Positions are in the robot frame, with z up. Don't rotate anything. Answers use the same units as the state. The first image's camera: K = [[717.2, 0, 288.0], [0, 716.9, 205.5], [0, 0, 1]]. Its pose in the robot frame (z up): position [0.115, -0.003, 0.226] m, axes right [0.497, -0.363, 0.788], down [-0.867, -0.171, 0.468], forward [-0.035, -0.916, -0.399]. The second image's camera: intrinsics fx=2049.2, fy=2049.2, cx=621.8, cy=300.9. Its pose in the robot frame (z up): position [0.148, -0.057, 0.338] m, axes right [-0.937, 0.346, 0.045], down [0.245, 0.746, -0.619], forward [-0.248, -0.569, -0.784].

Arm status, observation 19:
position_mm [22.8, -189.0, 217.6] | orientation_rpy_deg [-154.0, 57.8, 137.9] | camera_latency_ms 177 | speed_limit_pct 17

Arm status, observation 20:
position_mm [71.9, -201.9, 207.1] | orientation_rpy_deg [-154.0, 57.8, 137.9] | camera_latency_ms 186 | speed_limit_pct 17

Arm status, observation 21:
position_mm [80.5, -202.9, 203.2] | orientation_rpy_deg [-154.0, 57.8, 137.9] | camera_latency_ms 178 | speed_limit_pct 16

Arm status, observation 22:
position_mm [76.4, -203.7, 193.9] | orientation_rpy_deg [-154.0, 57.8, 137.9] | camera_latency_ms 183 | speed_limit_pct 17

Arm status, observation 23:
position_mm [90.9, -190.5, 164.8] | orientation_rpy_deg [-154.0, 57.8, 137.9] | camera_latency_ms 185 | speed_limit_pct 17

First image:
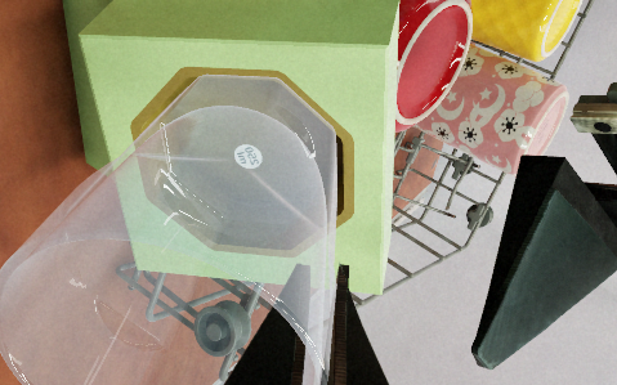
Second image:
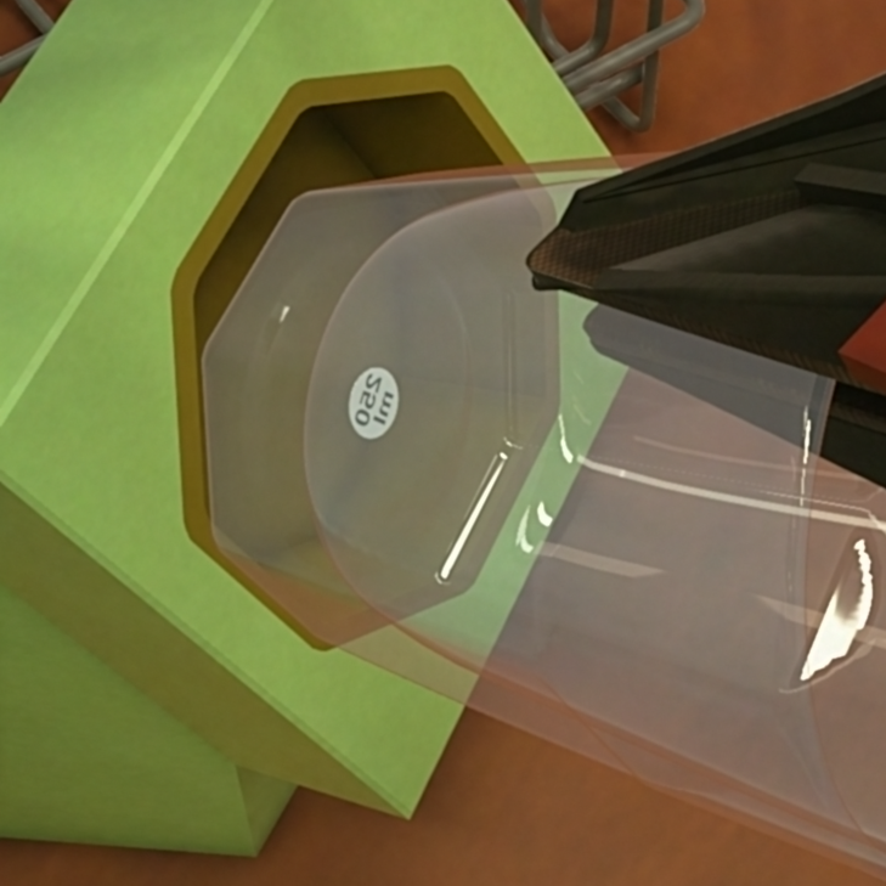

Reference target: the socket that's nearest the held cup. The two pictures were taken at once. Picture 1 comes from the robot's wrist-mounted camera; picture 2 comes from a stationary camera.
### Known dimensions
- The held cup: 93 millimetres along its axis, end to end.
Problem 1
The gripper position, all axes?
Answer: [90.9, -190.5, 164.8]
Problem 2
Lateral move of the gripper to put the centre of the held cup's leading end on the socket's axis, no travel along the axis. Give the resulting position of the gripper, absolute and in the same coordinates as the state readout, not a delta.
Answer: [81.6, -197.2, 162.5]
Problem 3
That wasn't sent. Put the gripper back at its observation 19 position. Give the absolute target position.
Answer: [22.8, -189.0, 217.6]
